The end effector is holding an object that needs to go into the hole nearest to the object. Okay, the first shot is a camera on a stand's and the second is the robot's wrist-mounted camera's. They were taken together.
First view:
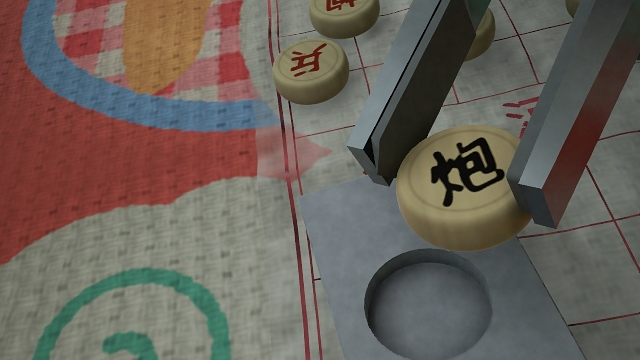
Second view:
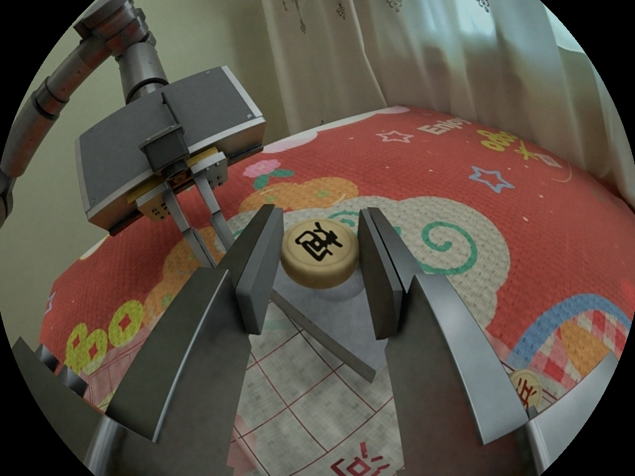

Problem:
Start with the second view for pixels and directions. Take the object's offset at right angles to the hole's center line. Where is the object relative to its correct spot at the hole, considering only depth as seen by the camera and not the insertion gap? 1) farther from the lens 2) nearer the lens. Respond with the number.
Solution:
2
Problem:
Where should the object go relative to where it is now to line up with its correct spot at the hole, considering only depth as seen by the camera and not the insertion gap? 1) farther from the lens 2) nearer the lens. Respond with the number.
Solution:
1
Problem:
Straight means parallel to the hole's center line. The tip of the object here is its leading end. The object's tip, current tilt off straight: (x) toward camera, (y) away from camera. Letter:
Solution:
y
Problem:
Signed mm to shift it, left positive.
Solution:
-7 mm
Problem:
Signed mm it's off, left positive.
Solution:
7 mm
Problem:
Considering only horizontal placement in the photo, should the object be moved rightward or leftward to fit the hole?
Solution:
It should be moved rightward.
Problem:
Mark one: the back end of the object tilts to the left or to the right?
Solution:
right
